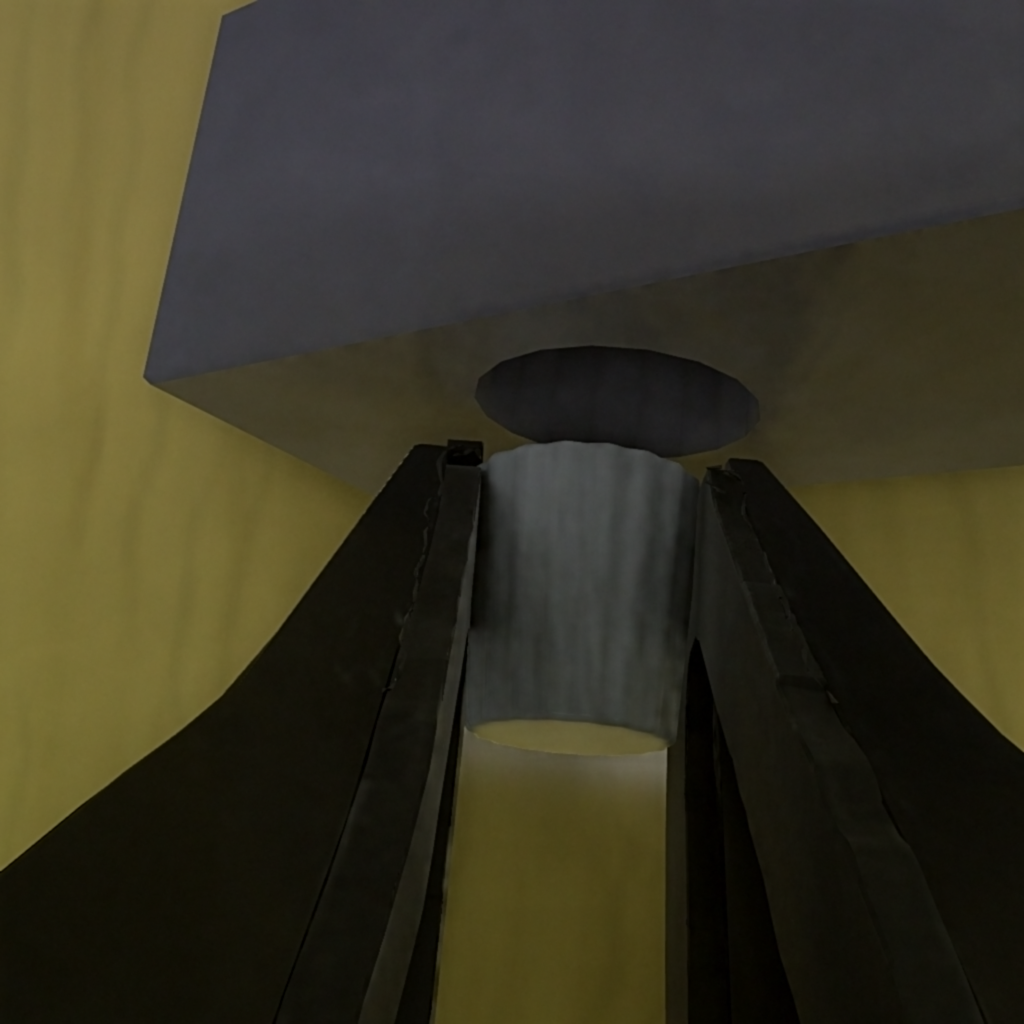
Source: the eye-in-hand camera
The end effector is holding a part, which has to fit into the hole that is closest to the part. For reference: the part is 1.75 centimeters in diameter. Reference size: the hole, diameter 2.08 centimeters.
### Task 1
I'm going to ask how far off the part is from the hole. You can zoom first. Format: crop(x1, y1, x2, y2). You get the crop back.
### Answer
crop(320, 180, 950, 810)
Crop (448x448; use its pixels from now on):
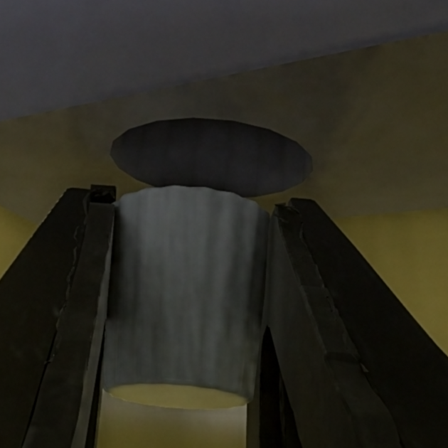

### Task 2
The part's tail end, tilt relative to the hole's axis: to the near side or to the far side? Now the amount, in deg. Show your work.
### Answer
Leading end at [189, 216]
10 mm back along its center line: [183, 307]
If it were straight, that would be at [180, 307]
The difference has a component of 1.0 px to the near side
At about 2.18 px/mm, that's 1.0 / 2.18 = 0.5 mm
Its tail end leans asin(0.5 / 10) = 3° that way, so its leading end points to the far side
Answer: Near side, 3°

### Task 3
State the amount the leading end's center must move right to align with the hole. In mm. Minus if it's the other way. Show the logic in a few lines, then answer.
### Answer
Leading end at [189, 216], hole at [210, 162]
Gap along the axis ≈ 4.5 mm
Pushed straight in, it lands at [193, 176]
Its miss has a component of 15.9 px left
Scale that way ≈ 9.54 px/mm
Offset = 15.9 / 9.54 = 1.7 mm
Answer: 1.7

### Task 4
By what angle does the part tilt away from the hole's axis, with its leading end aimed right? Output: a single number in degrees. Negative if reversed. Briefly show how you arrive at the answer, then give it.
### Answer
Leading end at [189, 216]
10 mm back along its center line: [183, 307]
If it were straight, that would be at [180, 307]
The difference has a component of 2.9 px right
At about 9.8 px/mm, that's 2.9 / 9.8 = 0.3 mm
Its tail end leans asin(0.3 / 10) = 2° that way, so its leading end points left
Answer: -2

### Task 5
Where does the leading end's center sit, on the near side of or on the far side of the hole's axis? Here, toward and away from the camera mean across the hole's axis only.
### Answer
Far side

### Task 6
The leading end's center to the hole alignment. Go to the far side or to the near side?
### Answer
Near side

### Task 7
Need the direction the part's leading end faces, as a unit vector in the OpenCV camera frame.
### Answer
[0.08, -0.94, 0.34]

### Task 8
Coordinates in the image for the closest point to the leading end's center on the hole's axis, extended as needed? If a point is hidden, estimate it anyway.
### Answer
[206, 203]
